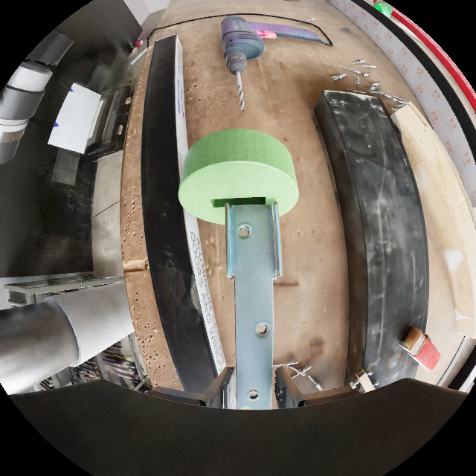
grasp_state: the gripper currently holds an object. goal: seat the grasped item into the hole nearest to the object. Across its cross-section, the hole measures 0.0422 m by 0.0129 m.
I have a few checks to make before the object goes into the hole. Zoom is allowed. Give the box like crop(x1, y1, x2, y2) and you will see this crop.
crop(110, 160, 350, 400)
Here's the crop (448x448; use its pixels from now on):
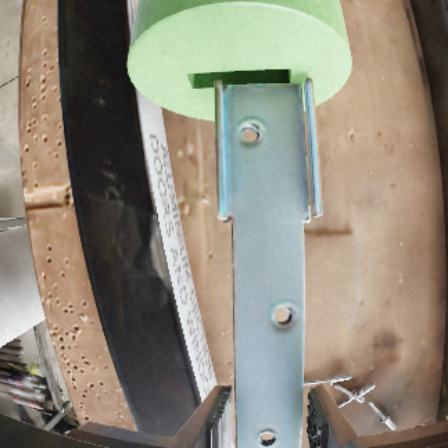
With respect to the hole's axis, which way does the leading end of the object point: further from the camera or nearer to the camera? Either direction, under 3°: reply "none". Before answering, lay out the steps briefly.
If it were straight, the object would be seen about 60° from end-on
It's seen about 65° from end-on
Its rear end leans 65 - 60 = 5° further from the camera, so its leading end points nearer to the camera
Final answer: Nearer
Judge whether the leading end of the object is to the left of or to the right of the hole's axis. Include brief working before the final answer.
Leading end at (262,81), hole at (239,78)
Gap along the axis ≈ 2.2 mm
Pushed straight in, it lands at (262,77)
Its miss has a component of 23.0 px to the right
Scale that way ≈ 2.43 px/mm
Offset = 23.0 / 2.43 = 9.5 mm
Final answer: Right
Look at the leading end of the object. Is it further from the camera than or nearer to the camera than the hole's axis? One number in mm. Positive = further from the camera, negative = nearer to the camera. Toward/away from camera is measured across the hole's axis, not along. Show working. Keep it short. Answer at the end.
Leading end at (262,81), hole at (239,78)
Gap along the axis ≈ 2.2 mm
Pushed straight in, it lands at (262,77)
Its miss has a component of 1.3 px nearer to the camera
Scale that way ≈ 1.23 px/mm
Offset = 1.3 / 1.23 = 1.1 mm
Final answer: -1.1
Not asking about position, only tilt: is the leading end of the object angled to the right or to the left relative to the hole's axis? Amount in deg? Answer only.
Left, 1°
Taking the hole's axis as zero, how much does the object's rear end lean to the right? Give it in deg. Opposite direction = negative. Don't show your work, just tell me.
1
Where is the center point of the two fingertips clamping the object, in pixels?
(268,412)
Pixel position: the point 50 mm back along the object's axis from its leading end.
(268,205)
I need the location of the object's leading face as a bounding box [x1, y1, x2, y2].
[213, 74, 311, 88]
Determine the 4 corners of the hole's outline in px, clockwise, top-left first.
(186,73), (291,68), (290,84), (192,89)
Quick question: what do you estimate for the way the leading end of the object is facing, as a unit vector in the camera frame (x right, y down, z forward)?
[-0.02, -0.96, 0.26]
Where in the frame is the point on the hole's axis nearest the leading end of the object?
(239,83)
